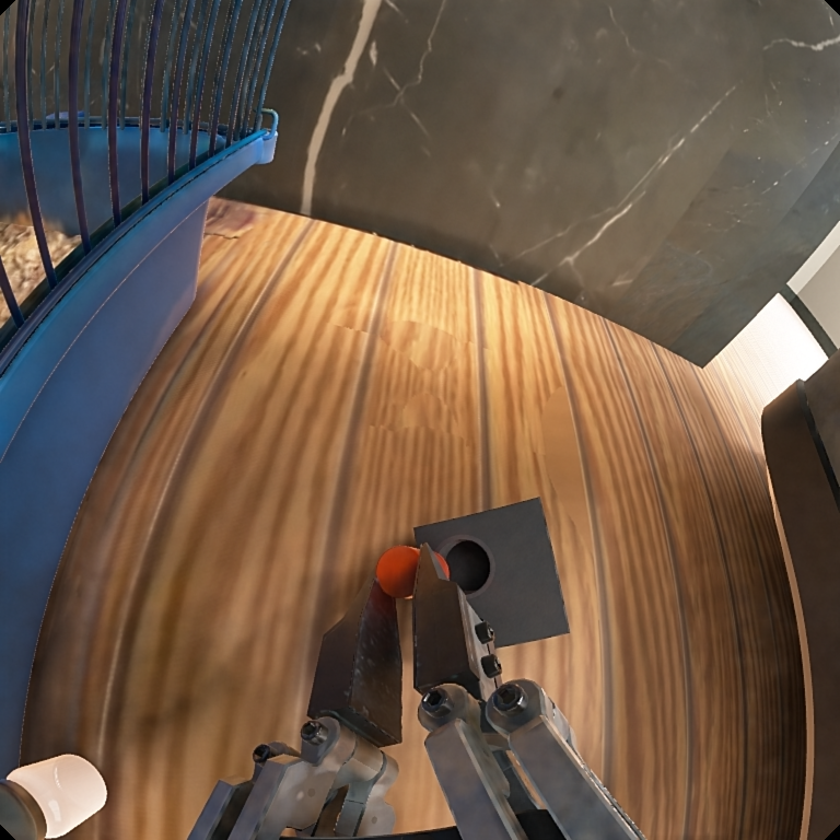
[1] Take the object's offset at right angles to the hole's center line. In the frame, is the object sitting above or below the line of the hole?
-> Below

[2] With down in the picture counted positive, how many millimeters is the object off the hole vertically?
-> 3 mm

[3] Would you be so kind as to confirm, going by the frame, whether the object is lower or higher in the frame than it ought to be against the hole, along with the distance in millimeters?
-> Lower, 3 mm

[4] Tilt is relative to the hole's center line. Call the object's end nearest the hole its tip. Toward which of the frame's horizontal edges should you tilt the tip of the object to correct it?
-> Toward the top edge

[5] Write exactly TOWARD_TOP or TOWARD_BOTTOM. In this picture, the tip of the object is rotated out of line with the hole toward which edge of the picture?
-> TOWARD_BOTTOM

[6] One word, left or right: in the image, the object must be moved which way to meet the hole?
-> right

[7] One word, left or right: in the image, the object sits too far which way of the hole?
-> left

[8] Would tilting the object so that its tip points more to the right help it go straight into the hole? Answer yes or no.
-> no

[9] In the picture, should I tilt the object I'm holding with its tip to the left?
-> Yes
